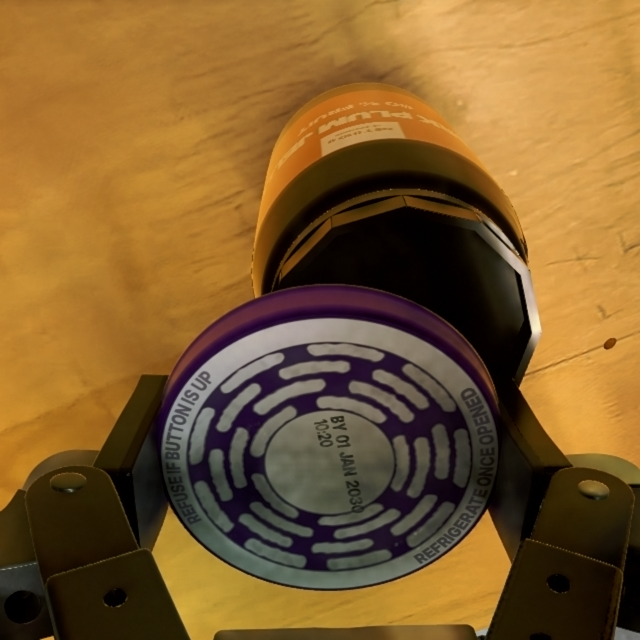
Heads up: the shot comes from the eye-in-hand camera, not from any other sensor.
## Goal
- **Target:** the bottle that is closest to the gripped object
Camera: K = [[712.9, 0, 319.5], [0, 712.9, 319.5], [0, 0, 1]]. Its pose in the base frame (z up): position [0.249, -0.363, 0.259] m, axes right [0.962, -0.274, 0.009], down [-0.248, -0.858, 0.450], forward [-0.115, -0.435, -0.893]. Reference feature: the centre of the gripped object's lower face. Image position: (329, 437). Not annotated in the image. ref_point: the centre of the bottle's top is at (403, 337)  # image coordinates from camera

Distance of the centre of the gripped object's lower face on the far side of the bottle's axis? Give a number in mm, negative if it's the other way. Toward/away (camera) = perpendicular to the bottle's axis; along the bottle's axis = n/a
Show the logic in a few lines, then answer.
Leading end at (329, 437), bottle at (403, 337)
Gap along the axis ≈ 21.5 mm
Pushed straight on, it lands at (327, 380)
Its miss has a component of 32.5 px further from the camera
Scale that way ≈ 3.92 px/mm
Offset = 32.5 / 3.92 = 8.3 mm
Answer: 8.3

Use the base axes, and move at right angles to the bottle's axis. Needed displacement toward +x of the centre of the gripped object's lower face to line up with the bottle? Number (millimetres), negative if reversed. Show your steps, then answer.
Move to the right ≈ 17.9 mm, along [0.99, -0.14, 0.00]
Move further from the camera ≈ -8.3 mm, along [-0.14, -0.99, 0.00]
x: 17.9 × 0.99 + -8.3 × -0.14 = 18.9 mm
Answer: 18.9

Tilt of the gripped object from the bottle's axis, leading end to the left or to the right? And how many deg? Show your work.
Leading end at (329, 437)
10 mm back along its center line: (329, 469)
If it were straight, that would be at (330, 469)
The difference has a component of 0.5 px to the left
At about 5.4 px/mm, that's 0.5 / 5.4 = 0.1 mm
Its rear end leans asin(0.1 / 10) = 1° that way, so its leading end points to the right
Answer: Right, 1°

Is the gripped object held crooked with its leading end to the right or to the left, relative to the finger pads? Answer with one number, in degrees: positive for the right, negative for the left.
0

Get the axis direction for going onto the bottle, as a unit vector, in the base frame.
[0.00, 0.00, -1.00]

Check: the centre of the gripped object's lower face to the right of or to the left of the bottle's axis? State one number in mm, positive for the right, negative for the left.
-17.9

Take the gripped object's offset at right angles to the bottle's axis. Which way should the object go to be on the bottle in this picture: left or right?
right

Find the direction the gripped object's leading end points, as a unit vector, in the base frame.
[0.01, 0.00, -1.00]

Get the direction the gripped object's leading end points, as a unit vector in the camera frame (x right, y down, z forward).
[0.00, -0.45, 0.89]

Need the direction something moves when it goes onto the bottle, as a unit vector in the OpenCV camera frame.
[-0.01, -0.45, 0.89]

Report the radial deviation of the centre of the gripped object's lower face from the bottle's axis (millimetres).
19.8 mm
